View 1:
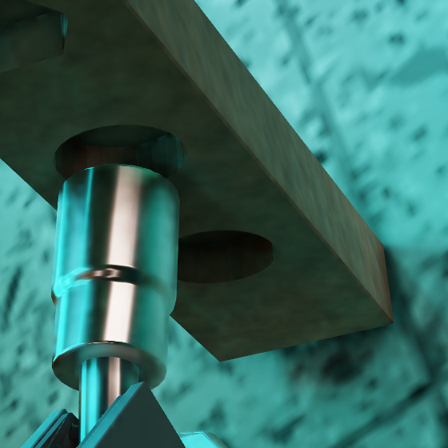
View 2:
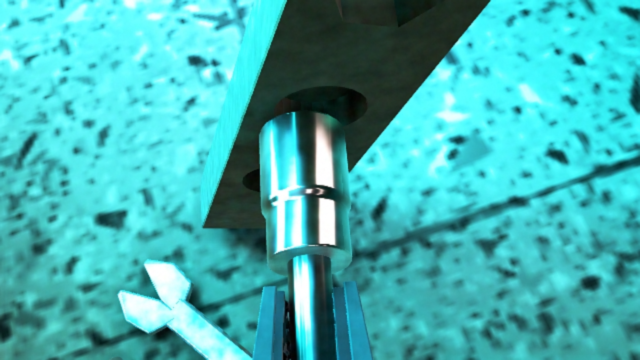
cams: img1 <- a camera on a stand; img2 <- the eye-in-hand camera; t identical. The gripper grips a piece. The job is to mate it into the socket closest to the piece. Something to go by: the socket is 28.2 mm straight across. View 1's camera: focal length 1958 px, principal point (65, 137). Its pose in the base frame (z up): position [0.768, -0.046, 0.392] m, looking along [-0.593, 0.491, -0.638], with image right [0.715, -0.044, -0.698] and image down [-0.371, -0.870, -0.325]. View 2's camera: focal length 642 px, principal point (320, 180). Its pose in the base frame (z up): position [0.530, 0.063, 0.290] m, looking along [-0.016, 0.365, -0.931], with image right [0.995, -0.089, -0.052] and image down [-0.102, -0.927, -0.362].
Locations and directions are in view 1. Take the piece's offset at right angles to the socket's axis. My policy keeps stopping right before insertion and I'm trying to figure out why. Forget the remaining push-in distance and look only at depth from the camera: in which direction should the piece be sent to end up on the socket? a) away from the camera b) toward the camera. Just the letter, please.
b
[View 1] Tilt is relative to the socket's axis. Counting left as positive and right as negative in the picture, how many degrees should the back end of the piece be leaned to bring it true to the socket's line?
-5.8°
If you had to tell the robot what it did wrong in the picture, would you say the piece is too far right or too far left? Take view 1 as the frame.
I'd say it's too far left.
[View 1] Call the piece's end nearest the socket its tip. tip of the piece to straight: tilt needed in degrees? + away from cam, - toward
-5.4°
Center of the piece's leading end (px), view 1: (119, 196)
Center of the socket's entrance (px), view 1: (120, 158)
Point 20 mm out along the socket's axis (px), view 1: (125, 242)
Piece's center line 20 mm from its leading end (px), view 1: (114, 276)
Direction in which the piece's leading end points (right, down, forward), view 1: [0.06, -0.82, 0.57]
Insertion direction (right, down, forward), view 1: [-0.04, -0.87, 0.49]
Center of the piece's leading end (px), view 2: (301, 134)
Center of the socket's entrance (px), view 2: (321, 110)
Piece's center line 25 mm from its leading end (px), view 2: (306, 207)
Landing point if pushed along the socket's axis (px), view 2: (300, 122)
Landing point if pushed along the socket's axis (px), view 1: (117, 178)
